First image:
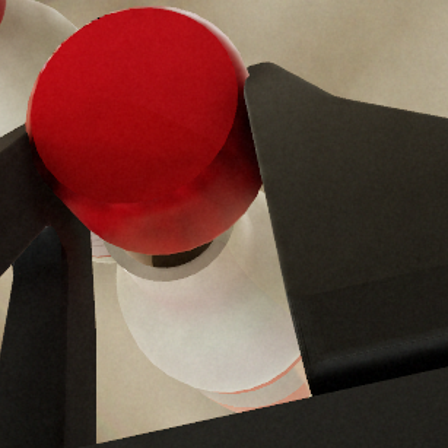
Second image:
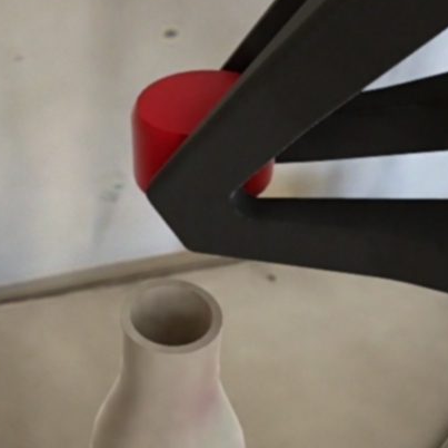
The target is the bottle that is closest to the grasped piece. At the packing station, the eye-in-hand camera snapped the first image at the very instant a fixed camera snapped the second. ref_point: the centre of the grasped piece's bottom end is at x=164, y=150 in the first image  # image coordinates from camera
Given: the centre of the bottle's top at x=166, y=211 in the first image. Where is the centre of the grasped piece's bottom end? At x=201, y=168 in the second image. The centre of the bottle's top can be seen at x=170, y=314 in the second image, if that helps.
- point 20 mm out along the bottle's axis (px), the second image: x=173, y=241
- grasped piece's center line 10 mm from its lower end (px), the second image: x=201, y=121
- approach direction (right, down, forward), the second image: [0.08, 0.80, 0.59]
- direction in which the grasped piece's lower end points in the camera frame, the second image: [0.13, 0.79, 0.60]
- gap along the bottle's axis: 34 mm
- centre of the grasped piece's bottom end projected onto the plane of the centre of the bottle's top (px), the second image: x=193, y=298
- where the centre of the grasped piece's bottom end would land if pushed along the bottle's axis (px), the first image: x=208, y=223
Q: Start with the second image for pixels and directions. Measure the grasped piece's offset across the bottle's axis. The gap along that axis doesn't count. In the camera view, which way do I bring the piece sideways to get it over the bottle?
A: To the left
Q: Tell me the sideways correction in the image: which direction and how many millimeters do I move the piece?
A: Left, 5 mm
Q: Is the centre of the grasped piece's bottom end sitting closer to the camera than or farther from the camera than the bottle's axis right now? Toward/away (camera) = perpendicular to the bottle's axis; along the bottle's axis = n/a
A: farther
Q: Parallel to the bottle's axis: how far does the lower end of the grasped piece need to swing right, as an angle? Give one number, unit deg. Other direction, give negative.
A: -3
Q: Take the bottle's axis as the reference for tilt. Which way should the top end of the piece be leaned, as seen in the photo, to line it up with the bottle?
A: Right
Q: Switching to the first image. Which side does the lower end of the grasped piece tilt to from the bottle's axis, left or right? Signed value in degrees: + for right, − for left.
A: 2
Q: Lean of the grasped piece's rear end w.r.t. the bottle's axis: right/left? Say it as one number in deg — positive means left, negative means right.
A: 2
